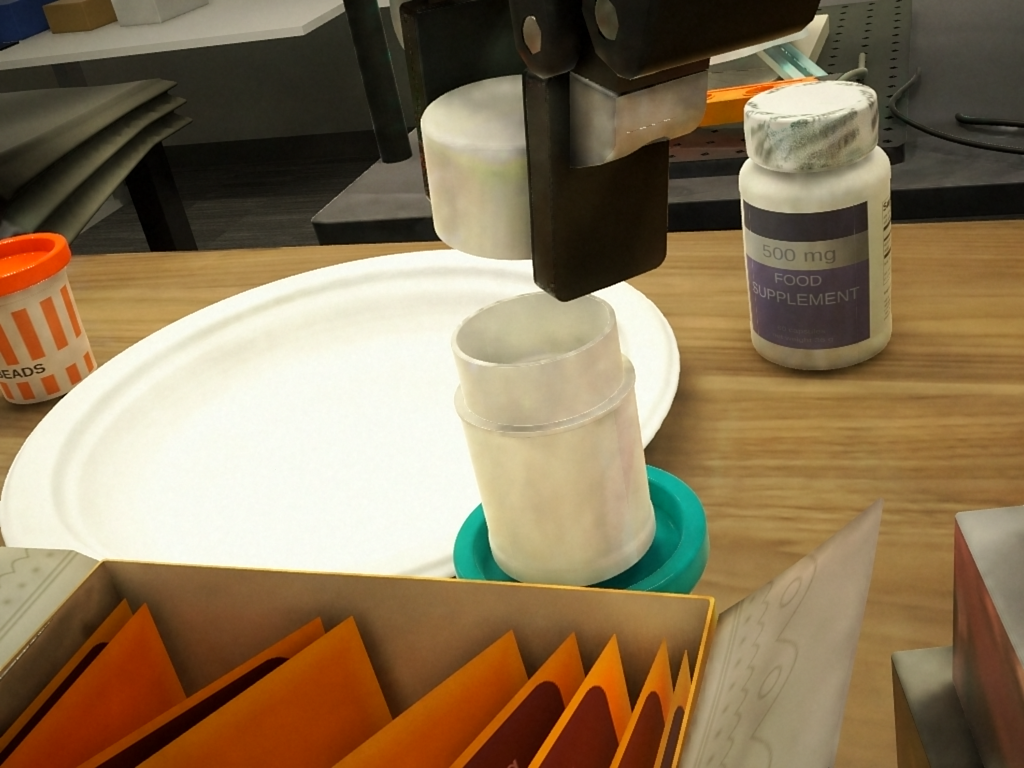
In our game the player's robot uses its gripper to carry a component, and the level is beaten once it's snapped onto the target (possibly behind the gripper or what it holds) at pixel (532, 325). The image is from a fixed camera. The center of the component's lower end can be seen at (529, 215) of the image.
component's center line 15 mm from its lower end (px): (521, 133)
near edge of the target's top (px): (539, 364)
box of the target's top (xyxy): [450, 288, 615, 366]
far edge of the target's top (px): (526, 290)
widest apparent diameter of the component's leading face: 190 px
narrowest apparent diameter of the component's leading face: 85 px
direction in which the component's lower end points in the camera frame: [0.09, 0.82, 0.57]
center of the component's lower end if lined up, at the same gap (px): (513, 227)
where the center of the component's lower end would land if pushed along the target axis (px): (546, 312)

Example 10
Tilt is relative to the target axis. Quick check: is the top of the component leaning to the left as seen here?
No.

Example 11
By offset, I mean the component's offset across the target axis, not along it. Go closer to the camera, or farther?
Closer.

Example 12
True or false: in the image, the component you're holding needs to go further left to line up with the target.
True

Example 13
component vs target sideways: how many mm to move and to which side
2.9 mm, left

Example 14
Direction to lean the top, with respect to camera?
Away from the camera.

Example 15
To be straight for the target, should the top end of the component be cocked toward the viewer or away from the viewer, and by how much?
Away from the viewer, 5.6°
